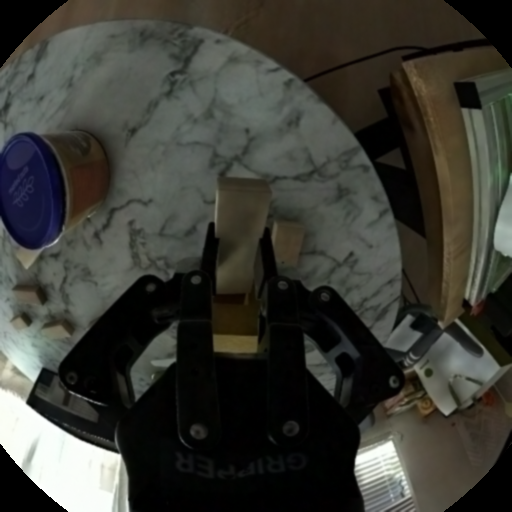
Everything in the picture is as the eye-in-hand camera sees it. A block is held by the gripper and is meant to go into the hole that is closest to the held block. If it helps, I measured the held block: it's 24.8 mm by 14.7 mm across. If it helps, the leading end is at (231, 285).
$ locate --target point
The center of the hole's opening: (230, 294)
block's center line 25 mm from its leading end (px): (234, 260)
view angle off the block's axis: 39 degrees
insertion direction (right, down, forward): [-0.16, 0.69, 0.71]
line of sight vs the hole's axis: 34 degrees
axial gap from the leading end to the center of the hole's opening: 7 mm
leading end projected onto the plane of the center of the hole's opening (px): (230, 291)
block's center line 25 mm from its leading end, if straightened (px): (234, 261)

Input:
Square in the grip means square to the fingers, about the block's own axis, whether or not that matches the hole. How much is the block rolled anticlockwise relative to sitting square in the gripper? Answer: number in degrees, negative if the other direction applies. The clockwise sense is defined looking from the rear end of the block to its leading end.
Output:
6

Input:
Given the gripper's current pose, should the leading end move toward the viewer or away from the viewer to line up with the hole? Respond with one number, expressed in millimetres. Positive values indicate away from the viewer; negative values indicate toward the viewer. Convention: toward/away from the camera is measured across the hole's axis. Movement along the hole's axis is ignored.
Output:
-3

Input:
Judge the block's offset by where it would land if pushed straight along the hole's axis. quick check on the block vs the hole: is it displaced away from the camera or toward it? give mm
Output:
away from the camera, 3 mm

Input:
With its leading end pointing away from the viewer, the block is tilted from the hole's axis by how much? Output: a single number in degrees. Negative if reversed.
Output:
-3

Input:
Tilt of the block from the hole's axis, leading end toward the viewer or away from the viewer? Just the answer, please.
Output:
toward

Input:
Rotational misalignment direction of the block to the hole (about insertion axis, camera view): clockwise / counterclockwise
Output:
counterclockwise

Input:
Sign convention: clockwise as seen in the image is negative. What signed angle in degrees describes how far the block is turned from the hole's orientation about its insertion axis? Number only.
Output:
6

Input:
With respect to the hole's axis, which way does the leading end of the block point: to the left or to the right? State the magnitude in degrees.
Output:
right, 1 degree
